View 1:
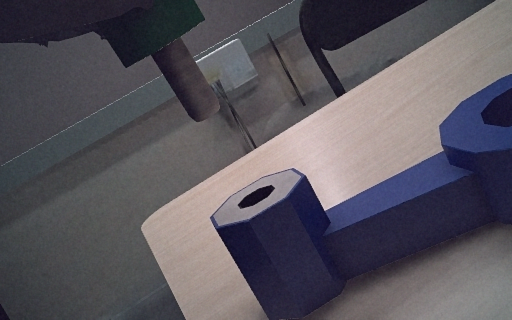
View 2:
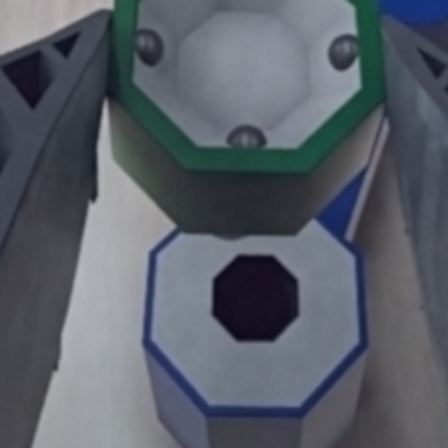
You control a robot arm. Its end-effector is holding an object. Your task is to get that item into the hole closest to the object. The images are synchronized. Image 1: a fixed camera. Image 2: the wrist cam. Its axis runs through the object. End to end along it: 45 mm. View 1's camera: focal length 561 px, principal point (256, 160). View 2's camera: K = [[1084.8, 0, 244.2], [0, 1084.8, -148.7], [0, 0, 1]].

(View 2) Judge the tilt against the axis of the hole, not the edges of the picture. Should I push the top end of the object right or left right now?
Left

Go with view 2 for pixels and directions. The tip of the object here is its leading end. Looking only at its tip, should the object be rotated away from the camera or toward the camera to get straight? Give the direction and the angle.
Toward the camera, 3°

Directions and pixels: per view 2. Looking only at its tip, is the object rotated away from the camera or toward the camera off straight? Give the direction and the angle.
Away from the camera, 3°

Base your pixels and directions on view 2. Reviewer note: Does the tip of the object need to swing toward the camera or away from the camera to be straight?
The tip needs to swing 3° toward the camera.

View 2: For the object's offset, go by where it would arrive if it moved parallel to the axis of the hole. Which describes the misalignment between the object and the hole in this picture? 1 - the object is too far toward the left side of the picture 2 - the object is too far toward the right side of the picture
1

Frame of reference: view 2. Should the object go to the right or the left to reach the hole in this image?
The right
